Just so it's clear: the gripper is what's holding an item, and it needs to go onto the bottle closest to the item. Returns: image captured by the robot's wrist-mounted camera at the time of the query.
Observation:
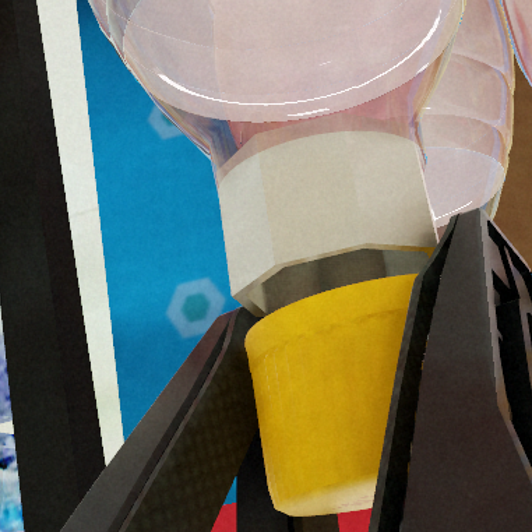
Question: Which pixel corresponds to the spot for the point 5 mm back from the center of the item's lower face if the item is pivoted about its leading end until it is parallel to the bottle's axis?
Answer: [386, 362]
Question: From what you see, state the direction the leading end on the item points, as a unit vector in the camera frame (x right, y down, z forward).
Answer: [-0.18, -0.88, 0.44]
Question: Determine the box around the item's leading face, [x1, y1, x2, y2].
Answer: [244, 271, 508, 360]
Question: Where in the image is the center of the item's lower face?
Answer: [378, 320]
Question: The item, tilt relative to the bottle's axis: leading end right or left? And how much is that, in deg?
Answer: 0°
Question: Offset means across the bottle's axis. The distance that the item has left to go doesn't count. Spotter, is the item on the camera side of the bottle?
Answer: No
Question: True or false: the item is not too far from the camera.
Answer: False
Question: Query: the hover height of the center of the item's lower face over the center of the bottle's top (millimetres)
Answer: 4 mm
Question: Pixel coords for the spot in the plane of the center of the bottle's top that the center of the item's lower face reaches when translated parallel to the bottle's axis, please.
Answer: [370, 284]
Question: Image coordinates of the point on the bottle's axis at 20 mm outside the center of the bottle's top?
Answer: [375, 460]
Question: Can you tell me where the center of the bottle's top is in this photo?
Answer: [342, 284]
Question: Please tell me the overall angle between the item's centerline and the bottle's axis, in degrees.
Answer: 1°
